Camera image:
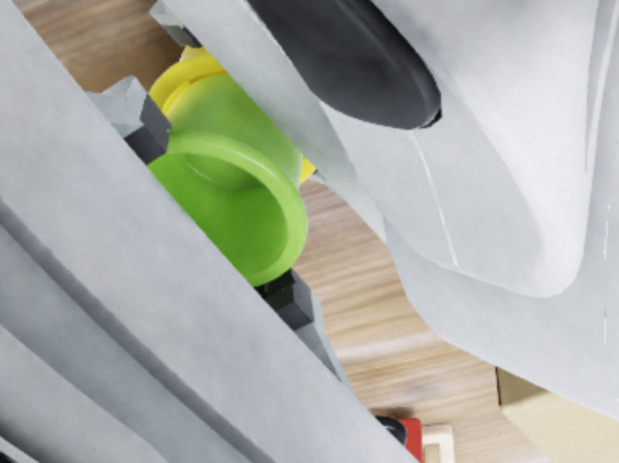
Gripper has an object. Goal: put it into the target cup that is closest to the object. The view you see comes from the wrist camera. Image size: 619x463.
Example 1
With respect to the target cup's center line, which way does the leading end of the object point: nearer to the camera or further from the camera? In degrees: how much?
Further, 2°
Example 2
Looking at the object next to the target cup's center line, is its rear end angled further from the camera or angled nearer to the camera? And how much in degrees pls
Nearer, 2°
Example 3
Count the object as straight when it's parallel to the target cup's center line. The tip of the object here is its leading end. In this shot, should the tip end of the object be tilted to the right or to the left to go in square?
It should be tilted to the left.
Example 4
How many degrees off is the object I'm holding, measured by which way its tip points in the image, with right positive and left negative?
7°
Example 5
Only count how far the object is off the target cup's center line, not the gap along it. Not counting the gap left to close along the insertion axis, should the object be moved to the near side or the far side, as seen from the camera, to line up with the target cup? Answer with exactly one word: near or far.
far
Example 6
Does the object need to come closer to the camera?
No.
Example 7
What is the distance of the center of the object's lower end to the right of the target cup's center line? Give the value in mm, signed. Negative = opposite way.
0
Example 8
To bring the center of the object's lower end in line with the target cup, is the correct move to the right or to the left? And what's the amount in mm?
0 mm
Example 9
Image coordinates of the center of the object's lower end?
(236, 134)
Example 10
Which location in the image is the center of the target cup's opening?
(234, 135)
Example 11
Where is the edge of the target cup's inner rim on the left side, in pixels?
(159, 120)
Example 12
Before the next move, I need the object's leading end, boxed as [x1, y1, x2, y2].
[169, 74, 305, 188]
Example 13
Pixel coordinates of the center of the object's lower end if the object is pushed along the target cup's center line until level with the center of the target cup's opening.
(237, 124)
